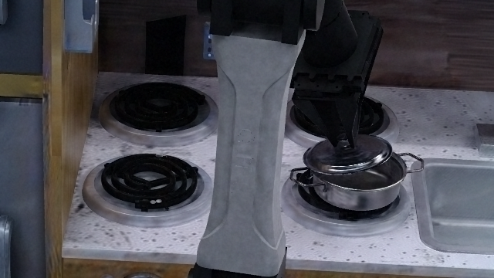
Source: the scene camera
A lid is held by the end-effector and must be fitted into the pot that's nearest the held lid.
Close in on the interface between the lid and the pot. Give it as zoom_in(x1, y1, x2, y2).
zoom_in(220, 58, 440, 278)
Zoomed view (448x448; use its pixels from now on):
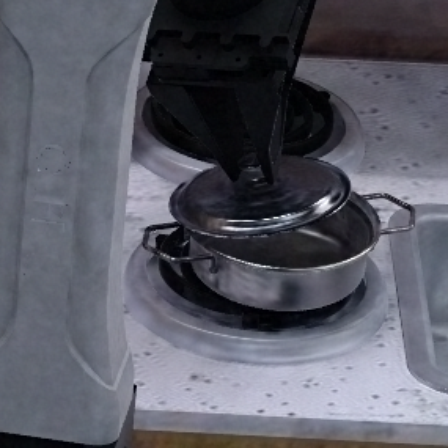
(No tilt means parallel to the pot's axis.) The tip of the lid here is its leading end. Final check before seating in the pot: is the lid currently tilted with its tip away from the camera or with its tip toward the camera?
It is tilted with its tip 3° toward the camera.
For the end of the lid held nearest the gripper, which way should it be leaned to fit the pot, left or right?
right
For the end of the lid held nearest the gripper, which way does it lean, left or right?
left
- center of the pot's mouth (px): [281, 218]
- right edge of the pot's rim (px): [377, 227]
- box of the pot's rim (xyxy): [186, 171, 376, 267]
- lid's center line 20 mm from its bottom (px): [255, 160]
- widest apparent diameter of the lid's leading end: 183 px
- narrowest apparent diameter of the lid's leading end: 79 px
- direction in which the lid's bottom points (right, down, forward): [0.14, 0.90, 0.42]
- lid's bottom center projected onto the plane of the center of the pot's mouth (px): [258, 217]
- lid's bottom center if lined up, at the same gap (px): [283, 197]
